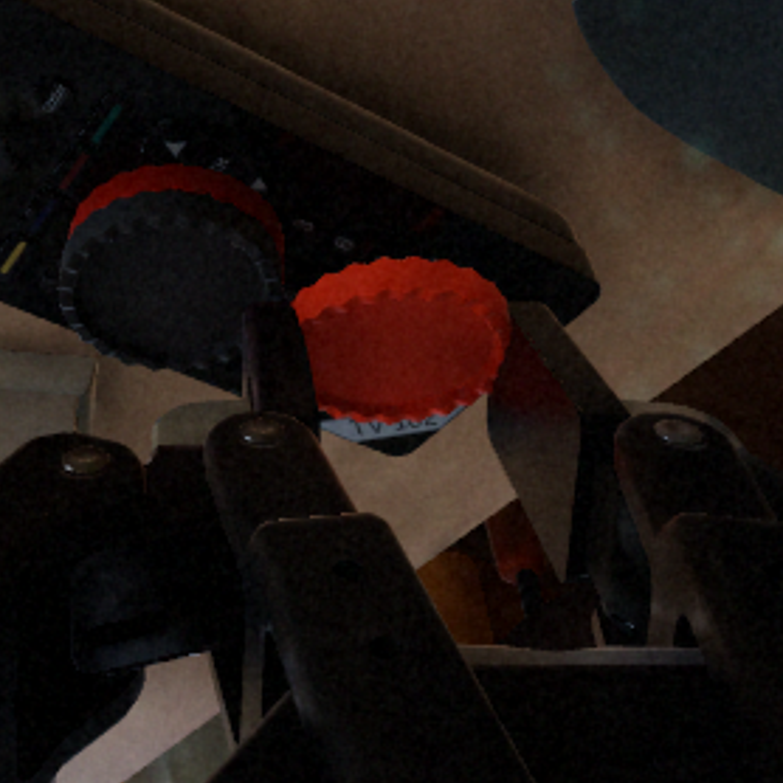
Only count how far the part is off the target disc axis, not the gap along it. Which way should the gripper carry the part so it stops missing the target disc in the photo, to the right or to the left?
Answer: It should carry it to the left.
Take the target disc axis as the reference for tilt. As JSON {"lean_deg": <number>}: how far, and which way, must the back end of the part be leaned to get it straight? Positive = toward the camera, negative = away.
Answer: {"lean_deg": 6}
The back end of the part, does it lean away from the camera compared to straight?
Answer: Yes
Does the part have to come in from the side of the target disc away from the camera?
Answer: Yes
